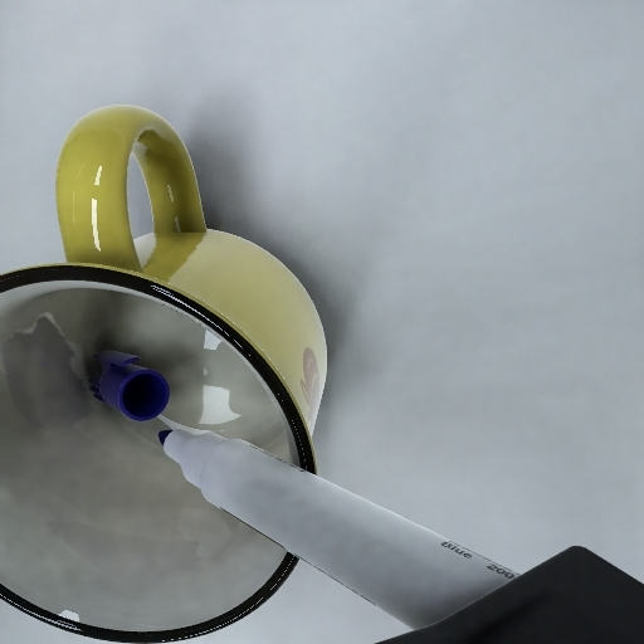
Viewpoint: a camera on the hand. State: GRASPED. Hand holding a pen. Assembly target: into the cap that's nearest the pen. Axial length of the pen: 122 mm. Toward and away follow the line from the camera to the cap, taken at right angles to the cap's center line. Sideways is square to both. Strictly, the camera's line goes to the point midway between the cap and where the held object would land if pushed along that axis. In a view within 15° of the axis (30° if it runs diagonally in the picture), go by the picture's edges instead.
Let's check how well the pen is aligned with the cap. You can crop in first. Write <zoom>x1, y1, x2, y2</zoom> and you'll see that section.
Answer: <zoom>80, 330, 240, 490</zoom>
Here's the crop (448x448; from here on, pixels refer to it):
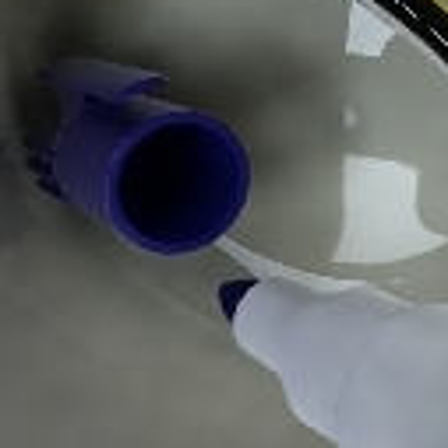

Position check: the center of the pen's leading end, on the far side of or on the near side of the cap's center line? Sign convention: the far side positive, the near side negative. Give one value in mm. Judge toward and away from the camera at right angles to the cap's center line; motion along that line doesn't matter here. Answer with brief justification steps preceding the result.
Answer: Leading end at (224, 290), cap at (180, 183)
Gap along the axis ≈ 25.6 mm
Pushed straight in, it lands at (142, 242)
Its miss has a component of 1.6 px to the near side
Scale that way ≈ 8.96 px/mm
Offset = 1.6 / 8.96 = 0.2 mm
Answer: -0.2

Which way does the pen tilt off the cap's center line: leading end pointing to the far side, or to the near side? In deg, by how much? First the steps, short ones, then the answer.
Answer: Leading end at (224, 290)
30 mm back along its center line: (425, 400)
If it were straight, that would be at (357, 369)
The difference has a component of 80.5 px to the far side
At about 11.03 px/mm, that's 80.5 / 11.03 = 7.3 mm
Its tail end leans asin(7.3 / 30) = 14° that way, so its leading end points to the near side
Answer: near side, 14°

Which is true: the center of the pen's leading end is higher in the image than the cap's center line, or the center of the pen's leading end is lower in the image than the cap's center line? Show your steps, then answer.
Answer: Leading end at (224, 290), cap at (180, 183)
Gap along the axis ≈ 25.6 mm
Pushed straight in, it lands at (142, 242)
Its miss has a component of 70.1 px toward the bottom of the picture
Scale that way ≈ 9.68 px/mm
Offset = 70.1 / 9.68 = 7.2 mm
Answer: lower

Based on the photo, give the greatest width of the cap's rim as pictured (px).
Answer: 127 px

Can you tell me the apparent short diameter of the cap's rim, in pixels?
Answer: 115 px

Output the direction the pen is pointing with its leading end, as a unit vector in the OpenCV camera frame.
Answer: [-0.73, -0.16, 0.66]

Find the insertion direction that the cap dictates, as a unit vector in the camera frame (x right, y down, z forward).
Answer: [-0.58, -0.04, 0.81]

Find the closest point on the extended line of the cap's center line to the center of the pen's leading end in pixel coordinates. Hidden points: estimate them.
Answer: (266, 222)
